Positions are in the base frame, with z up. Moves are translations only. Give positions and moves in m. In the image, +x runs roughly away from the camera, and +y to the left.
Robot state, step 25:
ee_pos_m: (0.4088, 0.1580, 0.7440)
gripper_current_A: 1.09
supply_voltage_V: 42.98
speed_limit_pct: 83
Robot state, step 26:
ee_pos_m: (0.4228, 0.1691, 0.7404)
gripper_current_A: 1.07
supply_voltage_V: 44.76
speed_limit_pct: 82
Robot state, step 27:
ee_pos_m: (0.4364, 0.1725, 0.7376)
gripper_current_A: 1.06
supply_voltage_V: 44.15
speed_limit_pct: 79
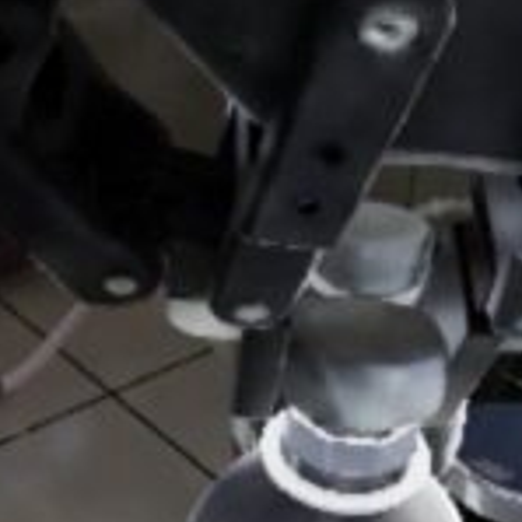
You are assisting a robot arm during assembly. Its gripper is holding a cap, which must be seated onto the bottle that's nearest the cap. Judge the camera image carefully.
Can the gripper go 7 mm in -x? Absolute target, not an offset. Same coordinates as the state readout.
(0.4294, 0.1725, 0.7376)
